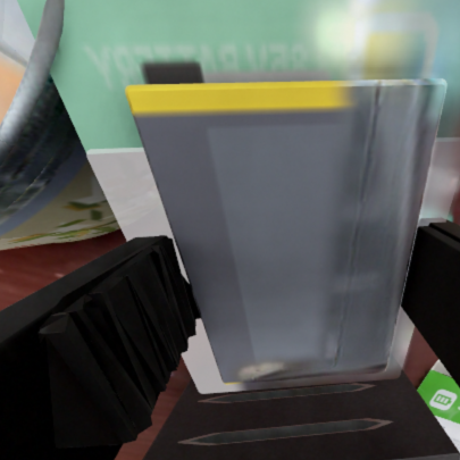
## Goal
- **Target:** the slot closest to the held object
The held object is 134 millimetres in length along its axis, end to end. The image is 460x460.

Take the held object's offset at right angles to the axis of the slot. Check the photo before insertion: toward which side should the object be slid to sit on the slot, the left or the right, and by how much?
The left, 8.3 mm
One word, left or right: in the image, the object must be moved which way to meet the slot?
left
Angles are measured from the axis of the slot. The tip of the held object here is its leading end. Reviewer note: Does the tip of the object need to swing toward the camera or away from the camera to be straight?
The tip needs to swing 15° toward the camera.
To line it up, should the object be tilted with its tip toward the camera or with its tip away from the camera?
Tilt it 15° with its tip toward the camera.
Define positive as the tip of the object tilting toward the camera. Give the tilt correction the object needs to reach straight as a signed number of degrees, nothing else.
15
